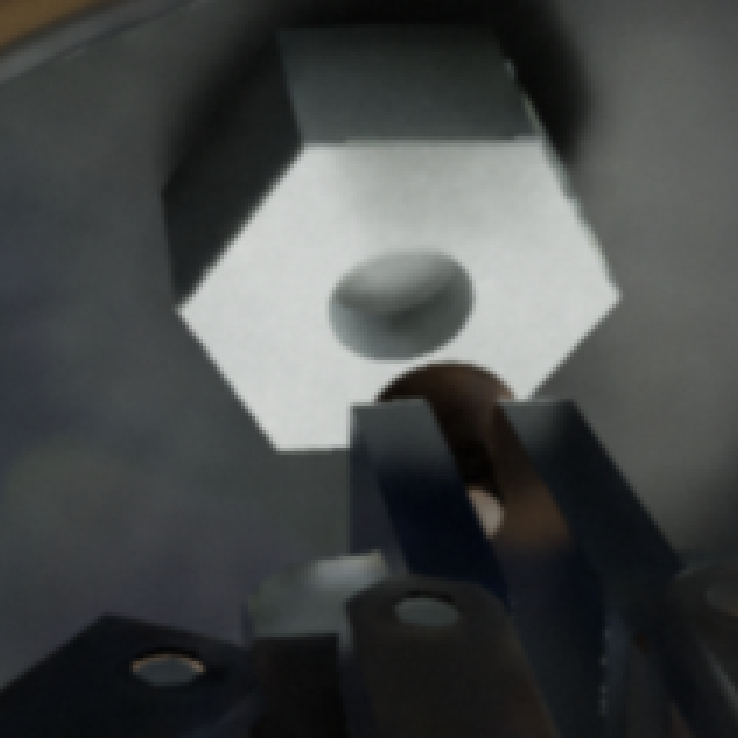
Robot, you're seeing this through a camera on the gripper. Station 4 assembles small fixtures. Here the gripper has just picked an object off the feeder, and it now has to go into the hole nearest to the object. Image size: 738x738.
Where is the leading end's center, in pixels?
(441, 423)
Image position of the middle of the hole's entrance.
(401, 305)
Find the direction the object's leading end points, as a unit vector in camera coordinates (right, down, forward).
[-0.02, -0.50, 0.87]
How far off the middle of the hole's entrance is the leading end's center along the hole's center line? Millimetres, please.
22.5 mm
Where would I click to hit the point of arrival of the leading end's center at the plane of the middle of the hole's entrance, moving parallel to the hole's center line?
(399, 279)
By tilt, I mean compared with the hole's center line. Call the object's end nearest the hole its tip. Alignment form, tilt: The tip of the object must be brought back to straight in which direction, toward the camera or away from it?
The tip must be brought back 6° toward the camera.
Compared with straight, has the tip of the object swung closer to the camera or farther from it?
farther
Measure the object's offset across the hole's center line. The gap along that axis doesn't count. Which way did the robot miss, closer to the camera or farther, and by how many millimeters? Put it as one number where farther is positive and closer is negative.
-3.6 mm
